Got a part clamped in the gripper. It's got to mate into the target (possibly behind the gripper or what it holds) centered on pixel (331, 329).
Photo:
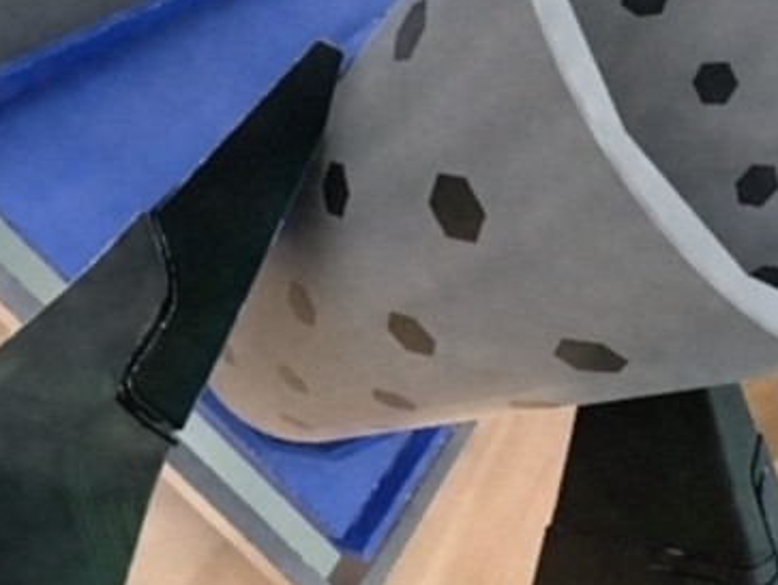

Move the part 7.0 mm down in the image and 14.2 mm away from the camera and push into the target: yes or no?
Yes. It's already straight, so go ahead.
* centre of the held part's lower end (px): [318, 304]
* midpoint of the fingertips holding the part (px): [499, 146]
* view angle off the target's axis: 25°
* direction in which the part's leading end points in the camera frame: [-0.54, 0.38, 0.75]
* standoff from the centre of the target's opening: 29.7 mm
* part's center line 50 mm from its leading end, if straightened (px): [431, 241]
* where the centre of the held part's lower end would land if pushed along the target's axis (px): [276, 328]
